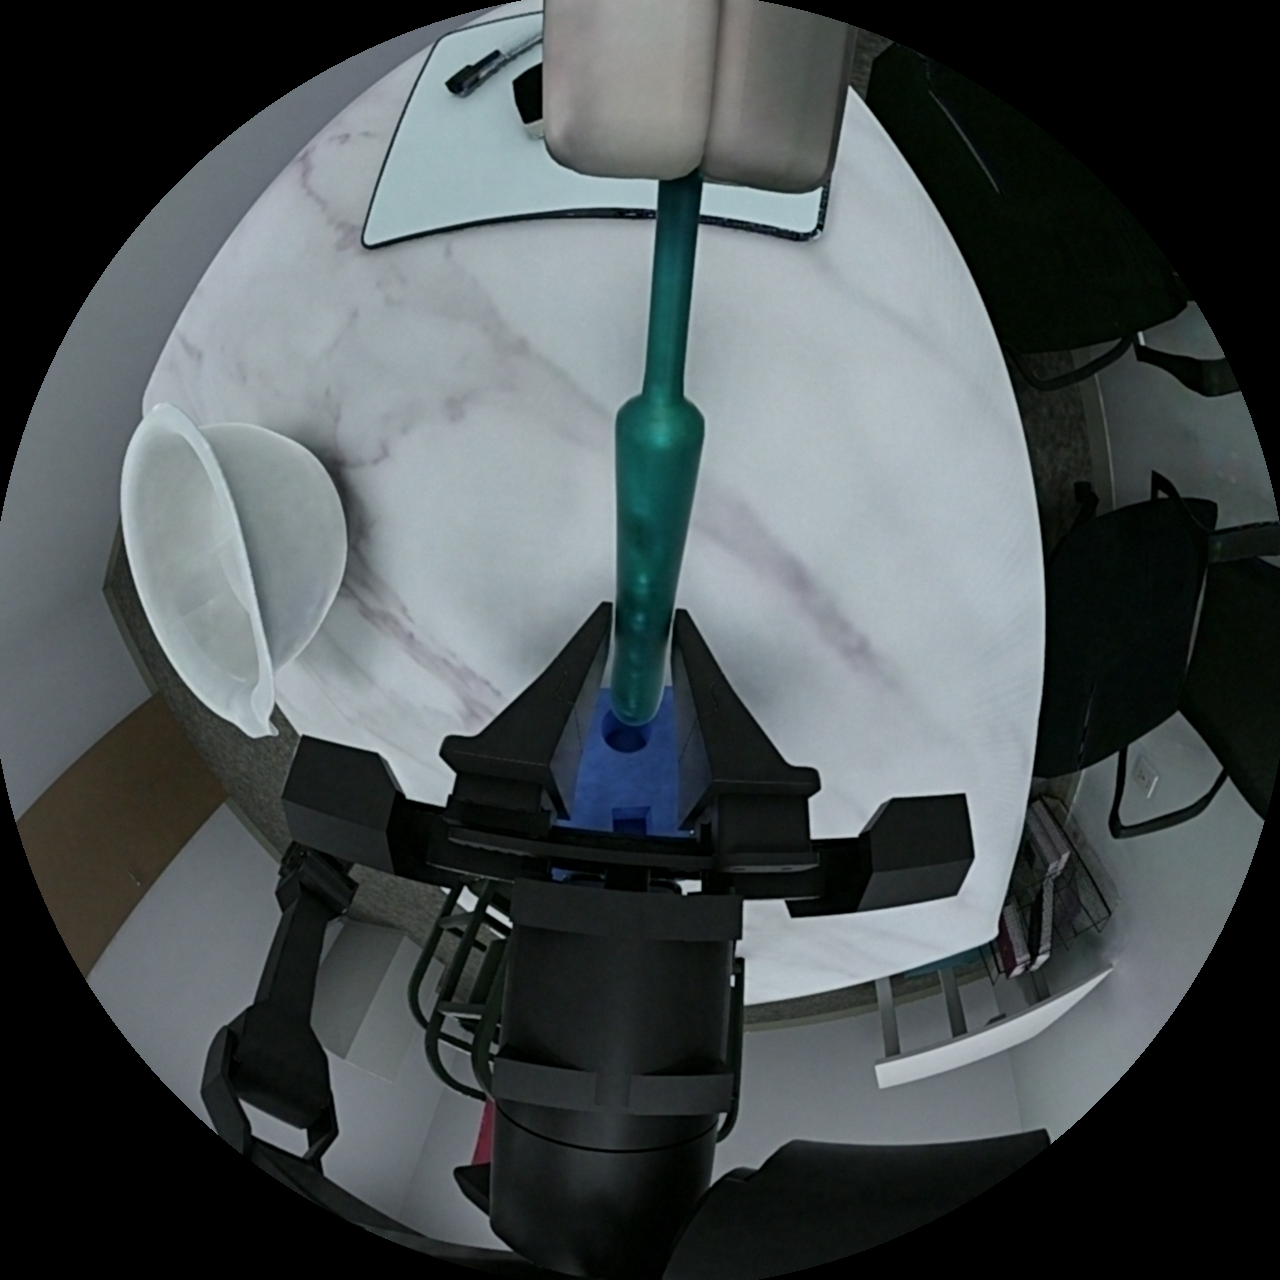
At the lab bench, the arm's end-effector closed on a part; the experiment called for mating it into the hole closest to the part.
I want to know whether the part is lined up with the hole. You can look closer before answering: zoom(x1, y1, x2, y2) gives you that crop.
zoom(540, 610, 740, 810)
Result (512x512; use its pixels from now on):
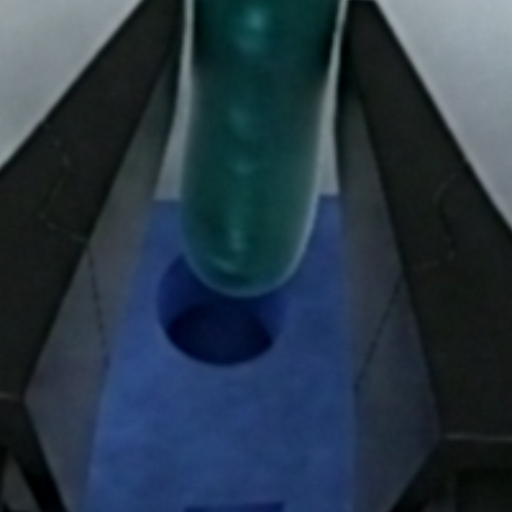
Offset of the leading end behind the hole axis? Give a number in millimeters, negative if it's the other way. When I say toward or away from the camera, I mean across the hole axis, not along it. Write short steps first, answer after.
Leading end at (242, 245), hole at (222, 302)
Gap along the axis ≈ 22.0 mm
Pushed straight in, it lands at (236, 288)
Its miss has a component of 15.5 px away from the viewer
Scale that way ≈ 4.49 px/mm
Offset = 15.5 / 4.49 = 3.5 mm
So: 3.5
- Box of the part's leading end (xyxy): [184, 194, 299, 299]
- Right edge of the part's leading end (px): (300, 251)
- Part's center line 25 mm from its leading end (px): (247, 185)
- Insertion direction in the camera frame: [-0.06, 0.54, 0.84]
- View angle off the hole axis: 21°
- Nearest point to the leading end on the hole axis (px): (226, 260)
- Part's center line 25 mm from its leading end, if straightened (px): (250, 185)
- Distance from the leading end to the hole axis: 4.3 mm
